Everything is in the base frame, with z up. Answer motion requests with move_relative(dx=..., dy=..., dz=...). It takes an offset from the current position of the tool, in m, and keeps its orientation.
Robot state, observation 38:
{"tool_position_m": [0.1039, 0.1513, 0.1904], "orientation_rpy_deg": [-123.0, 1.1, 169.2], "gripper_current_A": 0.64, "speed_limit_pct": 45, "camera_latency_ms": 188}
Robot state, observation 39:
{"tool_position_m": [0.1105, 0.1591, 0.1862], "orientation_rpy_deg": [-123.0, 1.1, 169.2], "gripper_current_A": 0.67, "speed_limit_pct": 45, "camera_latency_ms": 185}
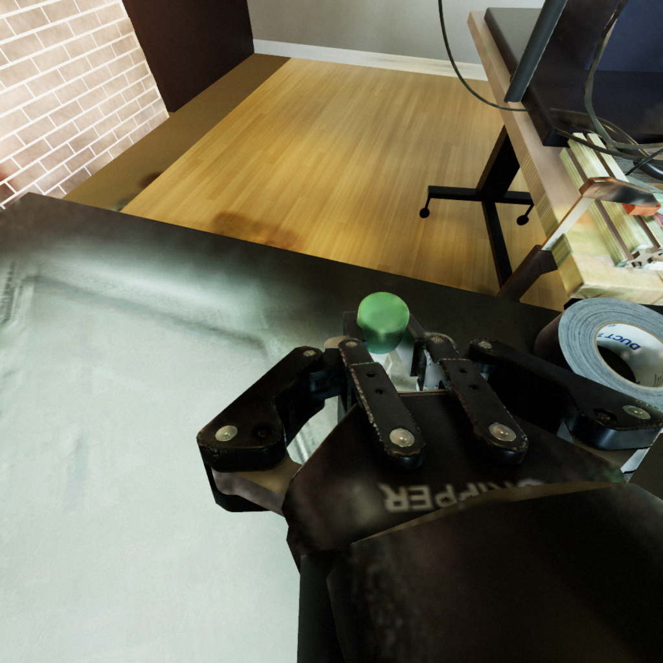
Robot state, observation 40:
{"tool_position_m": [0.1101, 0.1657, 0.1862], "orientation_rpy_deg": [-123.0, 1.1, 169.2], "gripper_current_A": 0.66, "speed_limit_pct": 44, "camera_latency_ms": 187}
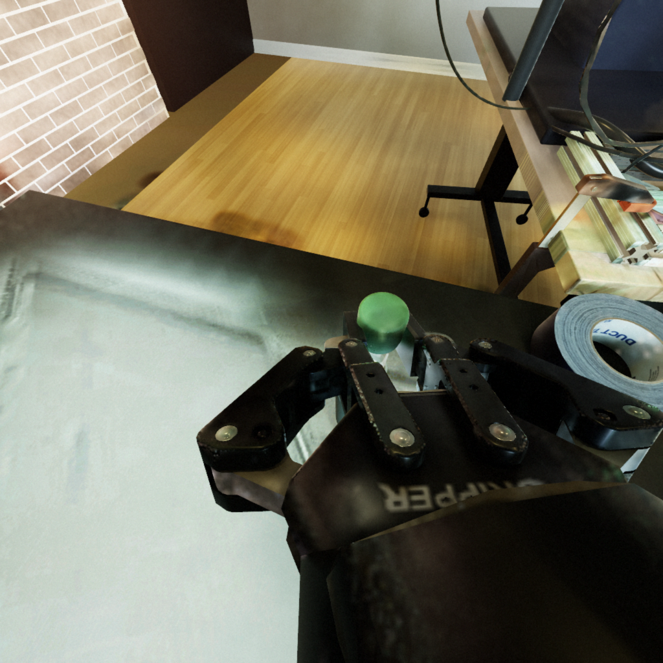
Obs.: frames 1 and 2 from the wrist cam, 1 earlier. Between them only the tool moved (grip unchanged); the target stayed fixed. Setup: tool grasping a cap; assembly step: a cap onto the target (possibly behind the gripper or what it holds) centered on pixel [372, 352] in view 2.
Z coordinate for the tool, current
0.1862 m

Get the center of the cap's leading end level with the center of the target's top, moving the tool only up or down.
move_relative(dx=0.0000, dy=0.0000, dz=-0.0301)

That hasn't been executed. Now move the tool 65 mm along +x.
move_relative(dx=0.0650, dy=0.0000, dz=0.0000)

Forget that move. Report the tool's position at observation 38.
[0.1039, 0.1513, 0.1904]
